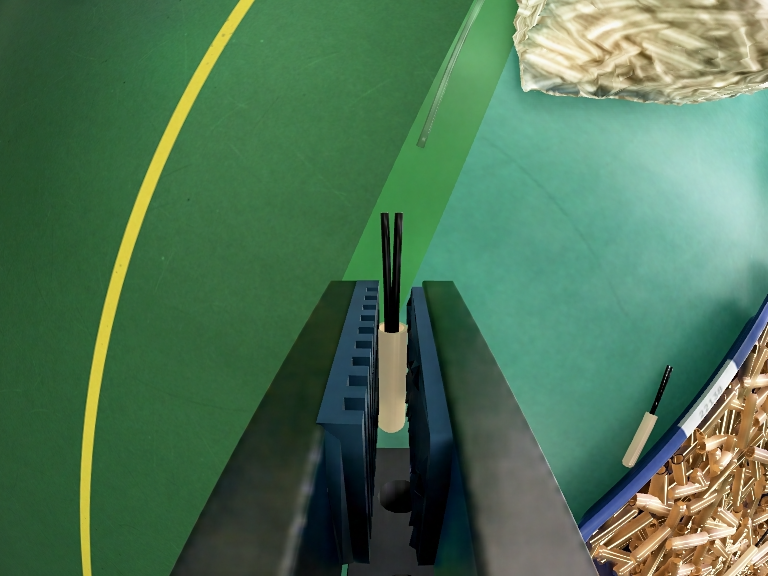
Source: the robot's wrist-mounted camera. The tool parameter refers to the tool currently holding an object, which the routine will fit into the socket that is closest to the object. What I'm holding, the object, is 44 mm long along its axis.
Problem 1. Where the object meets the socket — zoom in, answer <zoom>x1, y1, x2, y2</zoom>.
<zoom>230, 220, 580, 570</zoom>
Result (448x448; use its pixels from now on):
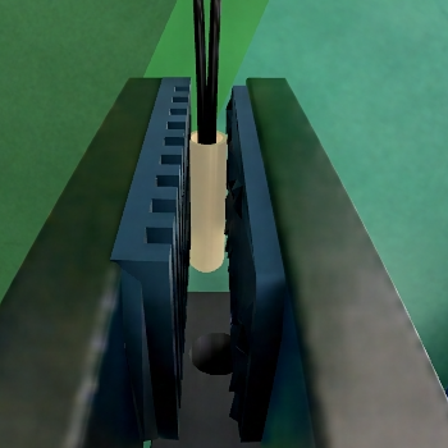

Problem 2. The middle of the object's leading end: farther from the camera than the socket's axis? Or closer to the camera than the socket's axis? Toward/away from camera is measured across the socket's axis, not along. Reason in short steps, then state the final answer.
Leading end at (206, 265), socket at (218, 353)
Gap along the axis ≈ 25.8 mm
Pushed straight in, it lands at (204, 364)
Its miss has a component of 12.0 px closer to the camera
Scale that way ≈ 3.71 px/mm
Offset = 12.0 / 3.71 = 3.2 mm
So: closer

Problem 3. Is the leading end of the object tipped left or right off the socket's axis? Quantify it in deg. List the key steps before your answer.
Leading end at (206, 265)
30 mm back along its center line: (206, 90)
If it were straight, that would be at (208, 90)
The difference has a component of 1.6 px left
At about 7.32 px/mm, that's 1.6 / 7.32 = 0.2 mm
Its tail end leans asin(0.2 / 30) = 0° that way
So: 0°
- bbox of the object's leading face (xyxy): [188, 254, 223, 275]
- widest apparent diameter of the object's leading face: 35 px
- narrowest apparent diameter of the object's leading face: 21 px
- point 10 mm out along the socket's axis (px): (219, 319)
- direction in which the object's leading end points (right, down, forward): [0.00, 0.95, 0.31]
